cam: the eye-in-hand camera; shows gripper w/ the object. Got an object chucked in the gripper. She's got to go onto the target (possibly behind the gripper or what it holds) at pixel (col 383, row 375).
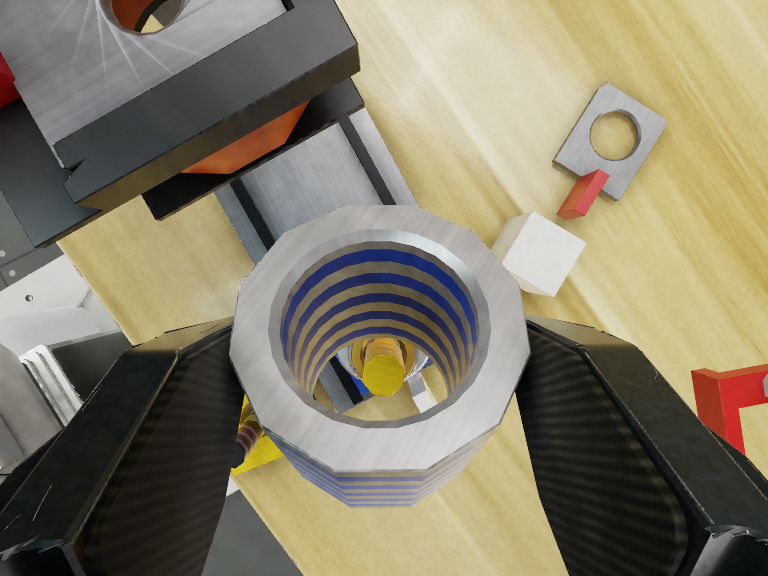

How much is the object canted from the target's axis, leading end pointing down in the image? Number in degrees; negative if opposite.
33
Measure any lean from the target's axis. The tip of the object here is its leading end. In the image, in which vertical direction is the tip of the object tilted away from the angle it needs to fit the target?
Down
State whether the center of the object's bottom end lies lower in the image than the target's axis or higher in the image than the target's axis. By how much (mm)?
Lower, 1.9 mm
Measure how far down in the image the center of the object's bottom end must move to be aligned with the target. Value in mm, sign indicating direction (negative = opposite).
-1.9
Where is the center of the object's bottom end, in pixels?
(380, 401)
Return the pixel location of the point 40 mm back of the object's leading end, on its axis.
(379, 328)
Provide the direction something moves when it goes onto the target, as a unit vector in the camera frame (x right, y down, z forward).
[0.00, -0.05, 1.00]
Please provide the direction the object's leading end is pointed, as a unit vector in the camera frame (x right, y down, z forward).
[-0.01, 0.51, 0.86]
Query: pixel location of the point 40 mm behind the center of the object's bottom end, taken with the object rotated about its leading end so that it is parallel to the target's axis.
(379, 476)
